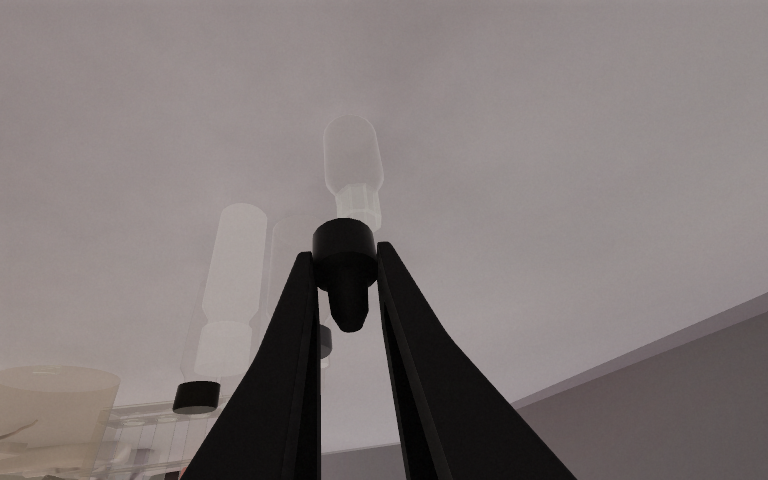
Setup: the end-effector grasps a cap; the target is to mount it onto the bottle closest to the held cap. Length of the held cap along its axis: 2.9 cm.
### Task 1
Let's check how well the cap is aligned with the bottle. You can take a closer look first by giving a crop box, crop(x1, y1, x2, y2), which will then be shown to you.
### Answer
crop(220, 200, 440, 420)
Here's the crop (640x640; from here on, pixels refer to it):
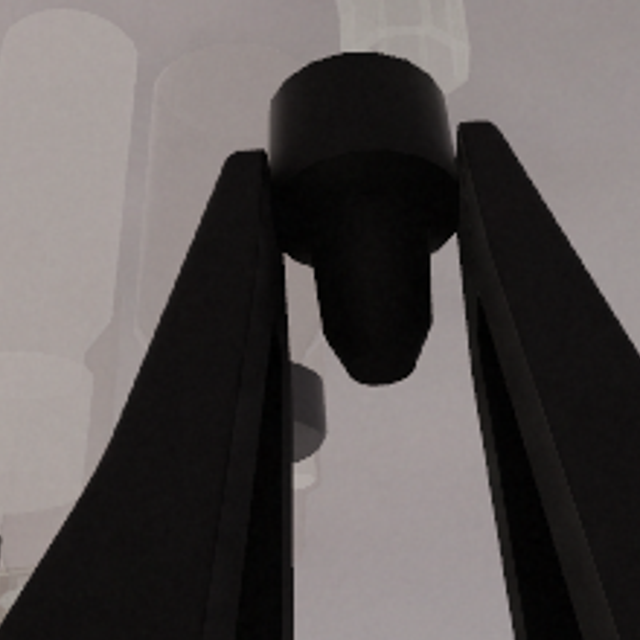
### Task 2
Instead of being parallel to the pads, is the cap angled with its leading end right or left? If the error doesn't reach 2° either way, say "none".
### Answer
none
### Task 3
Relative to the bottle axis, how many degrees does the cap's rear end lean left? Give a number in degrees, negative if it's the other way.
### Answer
0
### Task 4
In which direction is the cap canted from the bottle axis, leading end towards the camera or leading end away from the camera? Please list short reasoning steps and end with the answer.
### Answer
Leading end at (358, 118)
20 mm back along its center line: (370, 277)
If it were straight, that would be at (371, 294)
The difference has a component of 15.1 px towards the camera
At about 5.06 px/mm, that's 15.1 / 5.06 = 3.0 mm
Its rear end leans asin(3.0 / 20) = 9° that way, so its leading end points away from the camera
So: away
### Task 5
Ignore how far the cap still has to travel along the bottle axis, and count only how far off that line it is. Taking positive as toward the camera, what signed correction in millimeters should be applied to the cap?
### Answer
+2.0 mm
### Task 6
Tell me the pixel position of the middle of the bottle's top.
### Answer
(405, 69)
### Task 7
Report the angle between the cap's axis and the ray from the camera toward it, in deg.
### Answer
45
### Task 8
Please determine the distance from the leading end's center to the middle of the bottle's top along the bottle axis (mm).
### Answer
4.3
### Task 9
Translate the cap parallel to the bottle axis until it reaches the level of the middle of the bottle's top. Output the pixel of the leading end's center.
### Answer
(355, 85)
